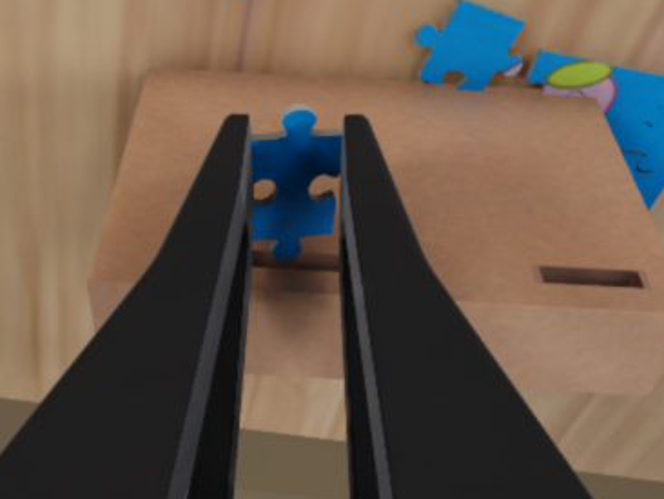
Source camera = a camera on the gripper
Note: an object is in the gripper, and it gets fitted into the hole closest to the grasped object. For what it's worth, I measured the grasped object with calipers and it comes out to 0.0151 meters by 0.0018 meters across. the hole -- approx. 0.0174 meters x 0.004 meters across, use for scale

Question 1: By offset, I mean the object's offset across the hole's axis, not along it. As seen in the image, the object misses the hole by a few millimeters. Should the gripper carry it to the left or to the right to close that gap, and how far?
To the right, 2.7 mm
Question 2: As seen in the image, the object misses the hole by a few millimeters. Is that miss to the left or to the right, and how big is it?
To the left, 2.7 mm
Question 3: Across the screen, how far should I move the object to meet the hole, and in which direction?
2.7 mm to the right
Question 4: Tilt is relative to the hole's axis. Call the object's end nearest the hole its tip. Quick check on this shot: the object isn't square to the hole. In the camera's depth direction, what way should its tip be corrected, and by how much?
Away from the camera, 2°
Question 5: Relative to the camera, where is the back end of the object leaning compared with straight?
Away from the camera
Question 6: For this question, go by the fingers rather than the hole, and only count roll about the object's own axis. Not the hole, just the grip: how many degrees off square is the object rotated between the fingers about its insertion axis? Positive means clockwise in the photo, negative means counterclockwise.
-14°
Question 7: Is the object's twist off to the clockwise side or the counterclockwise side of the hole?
counterclockwise
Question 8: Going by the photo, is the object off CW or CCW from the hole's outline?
It's off 13° CCW.
